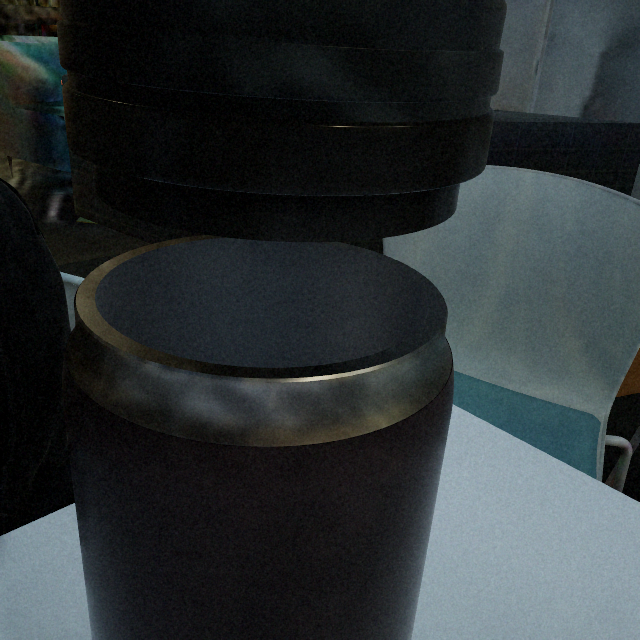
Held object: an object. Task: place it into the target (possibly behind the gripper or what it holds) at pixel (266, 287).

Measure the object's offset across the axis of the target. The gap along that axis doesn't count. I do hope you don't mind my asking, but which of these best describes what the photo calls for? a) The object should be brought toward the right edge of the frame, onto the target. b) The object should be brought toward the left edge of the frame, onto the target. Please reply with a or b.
b
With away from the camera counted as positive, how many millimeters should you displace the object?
1.9 mm
